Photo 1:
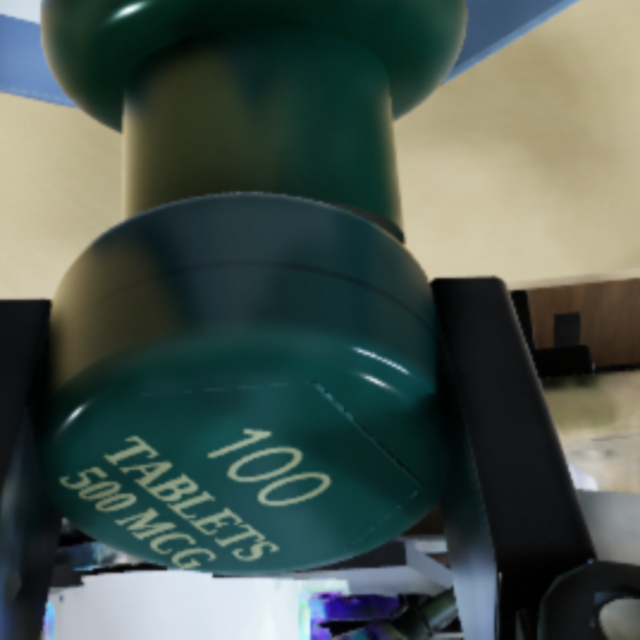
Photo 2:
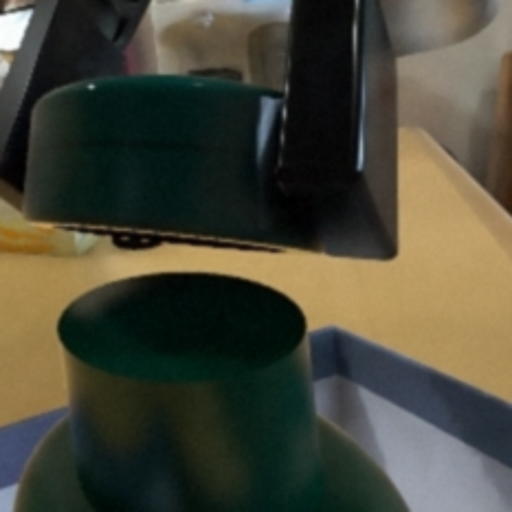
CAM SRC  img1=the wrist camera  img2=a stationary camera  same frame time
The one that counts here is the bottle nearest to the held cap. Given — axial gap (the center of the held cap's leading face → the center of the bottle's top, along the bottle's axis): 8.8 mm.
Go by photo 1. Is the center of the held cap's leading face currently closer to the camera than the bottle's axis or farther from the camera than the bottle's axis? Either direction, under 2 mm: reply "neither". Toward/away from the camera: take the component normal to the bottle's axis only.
Closer
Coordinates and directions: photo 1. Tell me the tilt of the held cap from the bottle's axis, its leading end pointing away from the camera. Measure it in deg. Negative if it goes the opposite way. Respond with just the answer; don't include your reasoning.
+21.8
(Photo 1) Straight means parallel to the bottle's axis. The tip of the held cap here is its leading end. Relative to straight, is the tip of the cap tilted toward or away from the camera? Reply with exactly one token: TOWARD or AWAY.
AWAY
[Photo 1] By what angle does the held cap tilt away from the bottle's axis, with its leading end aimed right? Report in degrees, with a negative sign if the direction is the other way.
+0.4
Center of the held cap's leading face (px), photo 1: (243, 321)
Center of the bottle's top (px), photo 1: (263, 251)
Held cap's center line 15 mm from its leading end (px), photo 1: (246, 451)
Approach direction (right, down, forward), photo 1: [-0.03, -0.88, 0.47]
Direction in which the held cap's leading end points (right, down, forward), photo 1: [-0.01, -0.64, 0.76]
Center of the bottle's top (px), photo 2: (174, 315)
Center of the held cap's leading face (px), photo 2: (163, 239)
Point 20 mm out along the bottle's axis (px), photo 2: (155, 165)
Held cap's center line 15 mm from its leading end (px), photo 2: (169, 133)
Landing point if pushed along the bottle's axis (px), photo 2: (170, 300)
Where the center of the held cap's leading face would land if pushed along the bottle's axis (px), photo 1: (240, 240)
